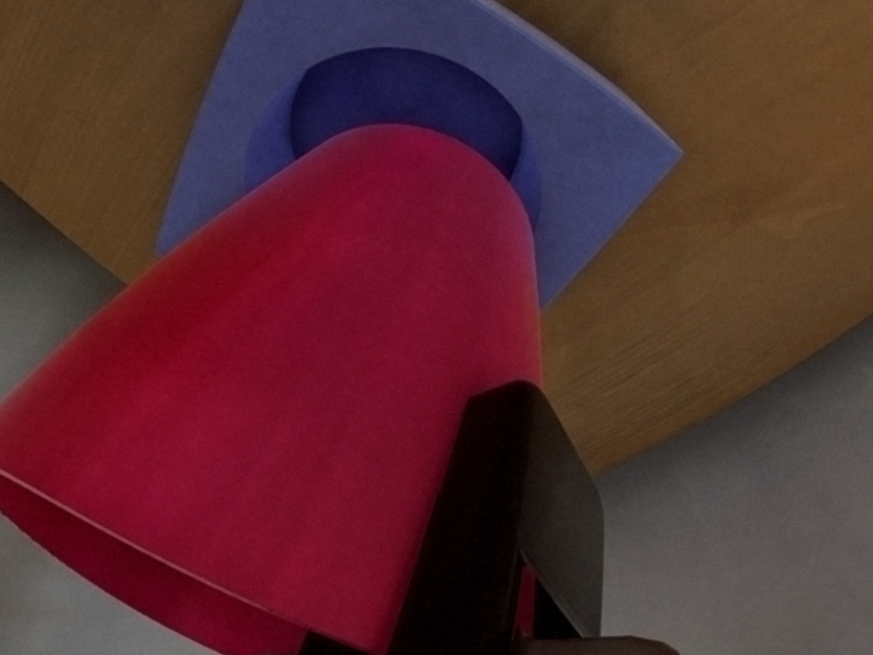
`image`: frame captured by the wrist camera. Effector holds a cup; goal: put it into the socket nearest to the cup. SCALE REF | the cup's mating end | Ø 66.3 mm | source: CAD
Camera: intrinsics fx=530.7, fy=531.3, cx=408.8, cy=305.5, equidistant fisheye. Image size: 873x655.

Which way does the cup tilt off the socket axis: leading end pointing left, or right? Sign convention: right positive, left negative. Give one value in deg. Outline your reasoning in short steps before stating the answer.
Leading end at [404, 243]
50 mm back along its center line: [317, 428]
If it were straight, that would be at [376, 423]
The difference has a component of 57.4 px left
At about 6.66 px/mm, that's 57.4 / 6.66 = 8.6 mm
Its back end leans asin(8.6 / 50) = 10° that way, so its leading end points right
Answer: 10

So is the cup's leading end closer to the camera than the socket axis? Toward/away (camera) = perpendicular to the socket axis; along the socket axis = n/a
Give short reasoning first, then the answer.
Leading end at [404, 243], socket at [389, 198]
Gap along the axis ≈ 6.1 mm
Pushed straight in, it lands at [406, 229]
Its miss has a component of 27.4 px farther from the camera
Scale that way ≈ 3.9 px/mm
Offset = 27.4 / 3.9 = 7.0 mm
Answer: No

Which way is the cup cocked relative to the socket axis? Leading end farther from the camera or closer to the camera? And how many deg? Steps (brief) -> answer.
If it were straight, the cup would be seen about 32° from end-on
It's seen about 39° from end-on
Its back end leans 39 - 32 = 7° farther from the camera, so its leading end points closer to the camera
Answer: Closer, 7°

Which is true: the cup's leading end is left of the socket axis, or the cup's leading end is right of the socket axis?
Right

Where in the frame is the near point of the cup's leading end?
[426, 127]

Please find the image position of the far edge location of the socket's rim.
[368, 314]

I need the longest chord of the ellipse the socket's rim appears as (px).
300 px

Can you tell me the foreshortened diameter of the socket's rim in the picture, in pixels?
267 px

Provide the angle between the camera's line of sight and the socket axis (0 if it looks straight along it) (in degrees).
27°

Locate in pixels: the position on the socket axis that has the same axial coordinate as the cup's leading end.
[386, 211]
